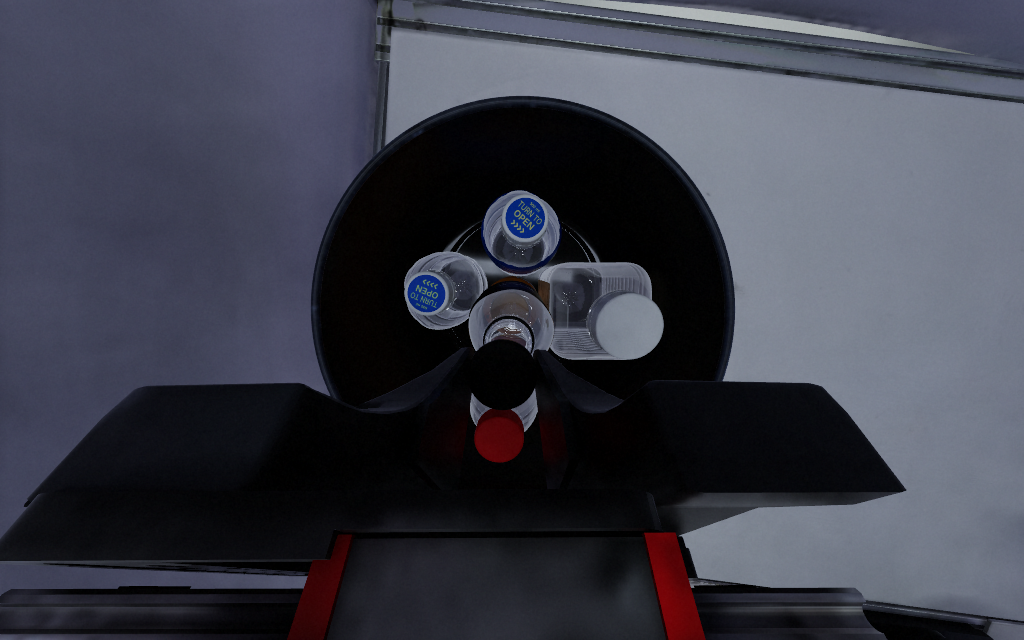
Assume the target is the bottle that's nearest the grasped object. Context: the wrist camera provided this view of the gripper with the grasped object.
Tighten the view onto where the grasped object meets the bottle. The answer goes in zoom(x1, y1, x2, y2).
zoom(440, 300, 580, 440)
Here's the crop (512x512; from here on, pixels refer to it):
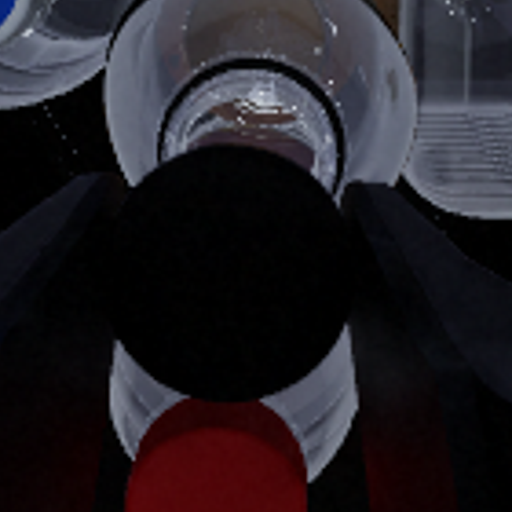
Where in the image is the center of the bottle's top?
(247, 168)
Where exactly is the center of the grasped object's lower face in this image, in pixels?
(230, 263)
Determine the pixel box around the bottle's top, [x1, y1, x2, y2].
[166, 88, 329, 247]
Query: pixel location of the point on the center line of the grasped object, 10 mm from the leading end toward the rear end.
(228, 273)
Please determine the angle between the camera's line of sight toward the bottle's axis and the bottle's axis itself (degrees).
13
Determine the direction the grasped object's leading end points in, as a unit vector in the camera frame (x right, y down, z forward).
[0.00, 0.06, 1.00]
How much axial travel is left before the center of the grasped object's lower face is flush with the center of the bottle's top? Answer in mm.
Unclear from nearly end-on: roughly 30 to 48 mm. A look from the side would help.
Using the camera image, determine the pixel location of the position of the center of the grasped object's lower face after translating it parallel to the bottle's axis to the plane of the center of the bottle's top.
(243, 196)
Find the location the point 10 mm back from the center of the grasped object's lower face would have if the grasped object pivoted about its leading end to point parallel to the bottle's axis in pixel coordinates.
(226, 290)
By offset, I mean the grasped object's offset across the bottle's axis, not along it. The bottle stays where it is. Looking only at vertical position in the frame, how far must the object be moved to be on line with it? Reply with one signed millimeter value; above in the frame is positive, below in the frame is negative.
+4.4 mm
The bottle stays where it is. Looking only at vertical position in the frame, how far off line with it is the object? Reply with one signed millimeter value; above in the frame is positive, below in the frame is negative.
-4.4 mm
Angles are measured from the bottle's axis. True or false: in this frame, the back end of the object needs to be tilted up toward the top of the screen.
False
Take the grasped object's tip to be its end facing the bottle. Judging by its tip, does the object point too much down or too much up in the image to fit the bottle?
down
